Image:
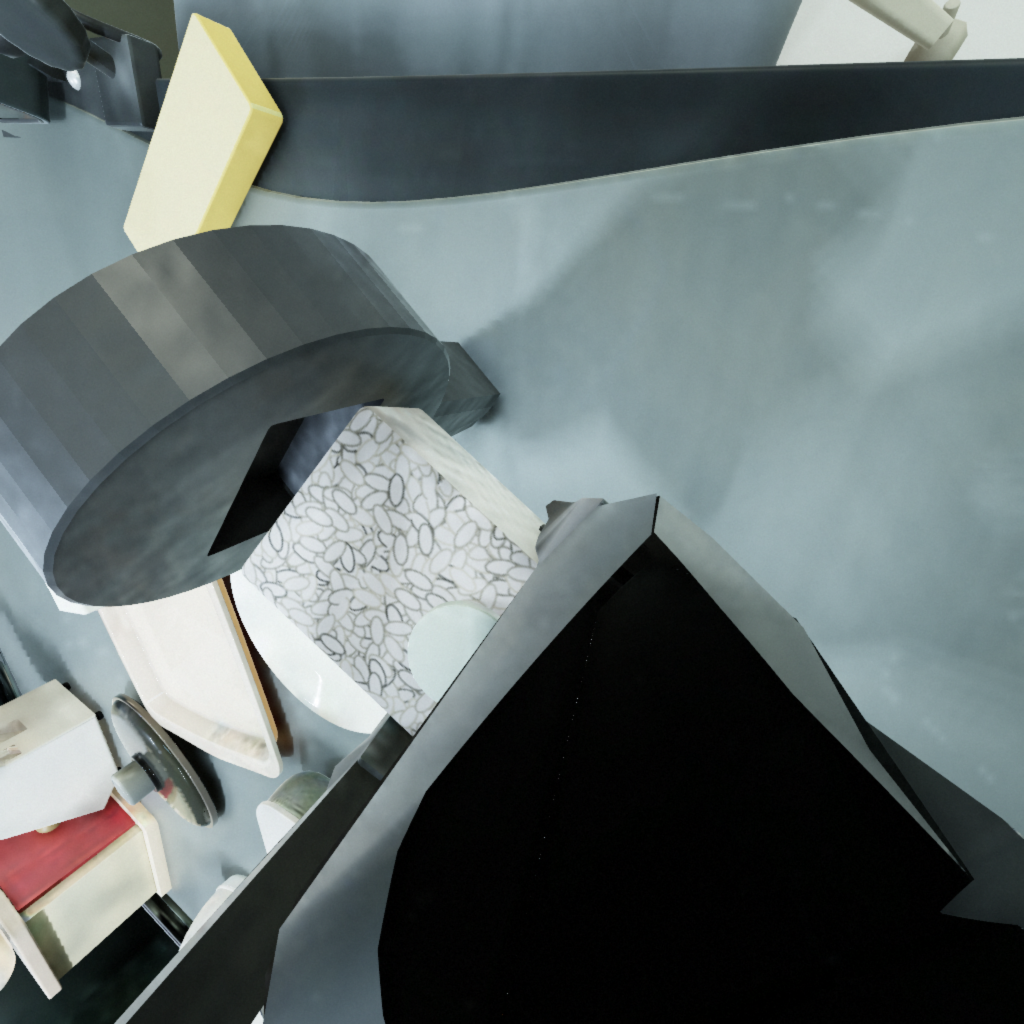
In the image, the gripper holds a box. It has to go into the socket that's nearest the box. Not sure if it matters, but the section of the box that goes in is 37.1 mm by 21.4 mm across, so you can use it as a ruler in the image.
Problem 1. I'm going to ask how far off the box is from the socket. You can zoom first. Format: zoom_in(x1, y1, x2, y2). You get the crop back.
zoom_in(110, 270, 570, 730)
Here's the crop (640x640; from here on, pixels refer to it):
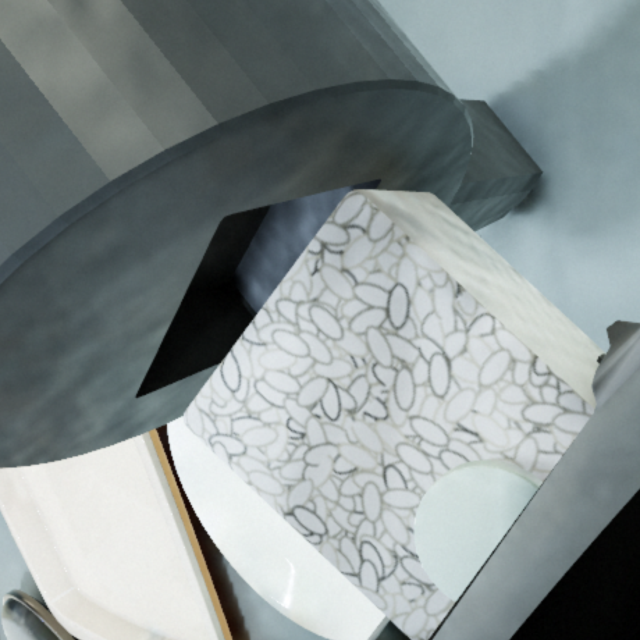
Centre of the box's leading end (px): (309, 297)
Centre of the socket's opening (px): (254, 292)
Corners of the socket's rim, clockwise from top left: (222, 216), (383, 178), (274, 340), (133, 399)
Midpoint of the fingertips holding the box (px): (545, 467)
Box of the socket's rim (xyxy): [133, 178, 383, 399]
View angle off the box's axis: 72°
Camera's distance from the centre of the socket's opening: 9.8 cm
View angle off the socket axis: 70°
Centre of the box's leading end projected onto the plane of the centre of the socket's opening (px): (286, 268)
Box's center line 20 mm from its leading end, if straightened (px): (405, 419)

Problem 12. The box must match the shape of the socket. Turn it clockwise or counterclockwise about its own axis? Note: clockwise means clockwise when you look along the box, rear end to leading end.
Counterclockwise

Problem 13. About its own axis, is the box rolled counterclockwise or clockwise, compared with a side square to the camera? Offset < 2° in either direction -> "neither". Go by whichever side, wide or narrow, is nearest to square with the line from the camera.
Counterclockwise

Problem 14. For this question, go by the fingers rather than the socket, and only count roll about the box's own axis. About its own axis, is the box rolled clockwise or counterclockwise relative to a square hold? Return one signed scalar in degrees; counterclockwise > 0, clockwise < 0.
-6

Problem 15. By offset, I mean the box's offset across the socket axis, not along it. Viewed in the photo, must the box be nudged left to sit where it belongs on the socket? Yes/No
Yes

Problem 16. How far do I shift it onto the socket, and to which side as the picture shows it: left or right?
4.9 mm to the left

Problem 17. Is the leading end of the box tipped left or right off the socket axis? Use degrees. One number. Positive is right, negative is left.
-8

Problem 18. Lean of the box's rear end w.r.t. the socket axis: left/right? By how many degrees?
Right, 8°
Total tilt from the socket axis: 8°
